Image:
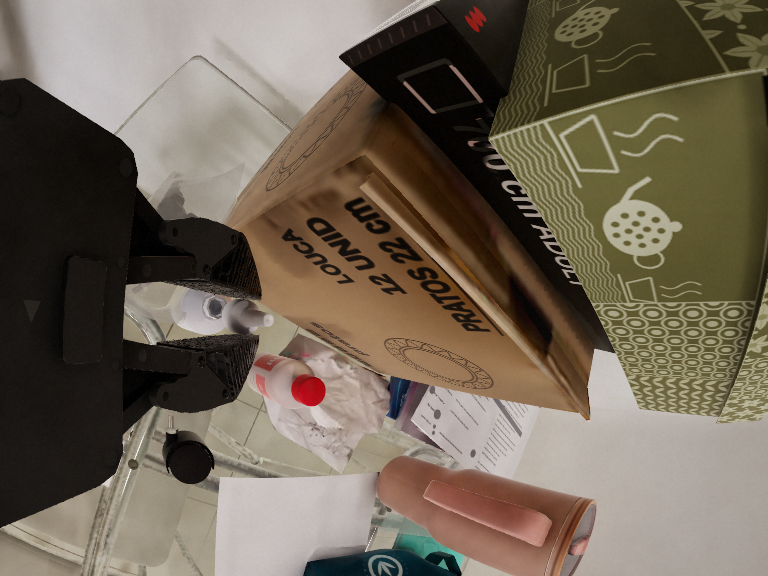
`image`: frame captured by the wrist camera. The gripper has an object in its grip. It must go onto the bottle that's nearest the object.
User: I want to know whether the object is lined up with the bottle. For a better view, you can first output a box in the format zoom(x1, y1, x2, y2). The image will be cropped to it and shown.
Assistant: zoom(180, 250, 280, 350)
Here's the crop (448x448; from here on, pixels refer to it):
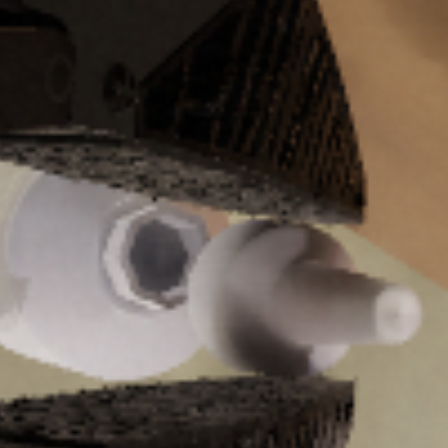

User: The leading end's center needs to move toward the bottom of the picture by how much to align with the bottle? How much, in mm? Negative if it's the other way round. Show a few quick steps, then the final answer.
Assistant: Leading end at (255, 296), bottle at (168, 256)
Gap along the axis ≈ 25.4 mm
Pushed straight on, it lands at (205, 294)
Its miss has a component of 36.8 px toward the bottom of the picture
Scale that way ≈ 7.14 px/mm
Offset = 36.8 / 7.14 = 5.2 mm
=> -5.2

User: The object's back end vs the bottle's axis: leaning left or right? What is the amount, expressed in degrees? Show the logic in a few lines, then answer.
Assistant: Leading end at (255, 296)
30 mm back along its center line: (351, 308)
If it were straight, that would be at (331, 298)
The difference has a component of 21.0 px right
At about 8.37 px/mm, that's 21.0 / 8.37 = 2.5 mm
Its back end leans asin(2.5 / 30) = 5° that way, so its leading end points left
=> 5° right

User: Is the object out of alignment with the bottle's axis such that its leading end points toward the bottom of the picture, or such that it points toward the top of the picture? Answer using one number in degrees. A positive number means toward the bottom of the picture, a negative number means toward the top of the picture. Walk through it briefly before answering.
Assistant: Leading end at (255, 296)
30 mm back along its center line: (351, 308)
If it were straight, that would be at (331, 298)
The difference has a component of 9.0 px toward the bottom of the picture
At about 9.07 px/mm, that's 9.0 / 9.07 = 1.0 mm
Its back end leans asin(1.0 / 30) = 2° that way, so its leading end points toward the top of the picture
=> -2
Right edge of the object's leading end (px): (323, 297)
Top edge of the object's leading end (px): (257, 219)
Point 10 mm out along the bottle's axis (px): (184, 255)
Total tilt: 5°
